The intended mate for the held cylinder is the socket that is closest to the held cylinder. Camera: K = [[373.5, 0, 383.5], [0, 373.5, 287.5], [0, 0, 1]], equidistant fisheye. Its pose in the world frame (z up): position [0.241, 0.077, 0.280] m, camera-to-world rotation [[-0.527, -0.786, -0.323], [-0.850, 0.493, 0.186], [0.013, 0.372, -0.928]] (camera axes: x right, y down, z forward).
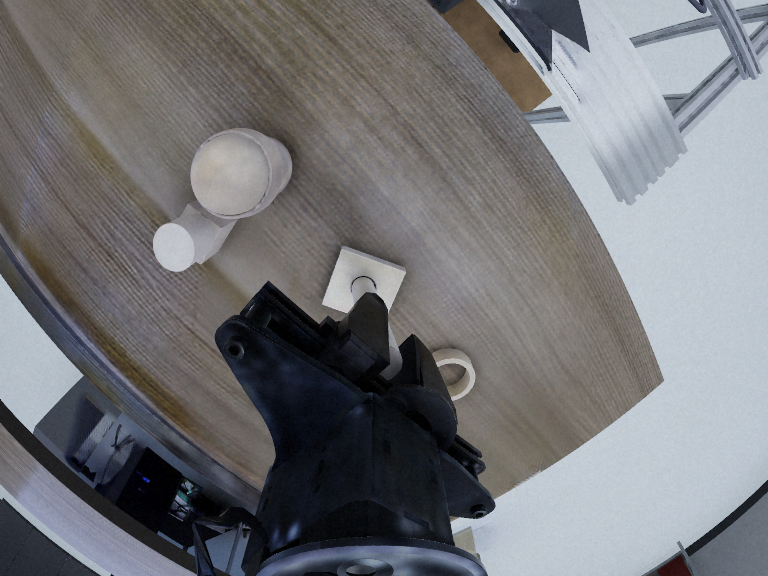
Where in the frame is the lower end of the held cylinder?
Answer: (362, 287)
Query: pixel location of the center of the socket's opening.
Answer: (363, 288)
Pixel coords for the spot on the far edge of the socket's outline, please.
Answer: (362, 300)
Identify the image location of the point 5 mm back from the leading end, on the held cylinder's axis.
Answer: (363, 289)
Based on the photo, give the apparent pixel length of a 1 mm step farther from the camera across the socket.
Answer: 1.4
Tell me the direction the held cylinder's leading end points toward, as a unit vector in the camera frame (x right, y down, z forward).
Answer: [-0.13, -0.23, 0.96]
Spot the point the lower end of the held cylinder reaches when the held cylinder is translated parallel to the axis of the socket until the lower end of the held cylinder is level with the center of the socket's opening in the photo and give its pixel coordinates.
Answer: (363, 286)
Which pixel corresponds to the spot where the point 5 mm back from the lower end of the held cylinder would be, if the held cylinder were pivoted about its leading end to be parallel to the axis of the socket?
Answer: (362, 290)
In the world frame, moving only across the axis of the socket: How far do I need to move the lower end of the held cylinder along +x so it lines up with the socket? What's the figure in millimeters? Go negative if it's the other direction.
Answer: -1
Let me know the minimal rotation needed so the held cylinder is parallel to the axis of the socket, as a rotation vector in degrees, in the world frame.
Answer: [-10, -3, 0]
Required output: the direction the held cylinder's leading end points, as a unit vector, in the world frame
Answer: [-0.06, 0.17, -0.98]
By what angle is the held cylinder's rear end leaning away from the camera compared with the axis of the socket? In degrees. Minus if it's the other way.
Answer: -8.9
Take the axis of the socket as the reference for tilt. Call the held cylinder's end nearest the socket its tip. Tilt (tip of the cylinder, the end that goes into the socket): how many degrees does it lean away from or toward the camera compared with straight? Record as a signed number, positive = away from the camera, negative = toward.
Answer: 8.9°
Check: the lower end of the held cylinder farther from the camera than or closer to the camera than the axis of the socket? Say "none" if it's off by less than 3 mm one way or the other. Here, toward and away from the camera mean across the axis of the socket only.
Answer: none
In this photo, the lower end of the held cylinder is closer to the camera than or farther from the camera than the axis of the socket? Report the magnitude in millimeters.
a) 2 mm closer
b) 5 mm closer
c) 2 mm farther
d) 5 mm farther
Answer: a
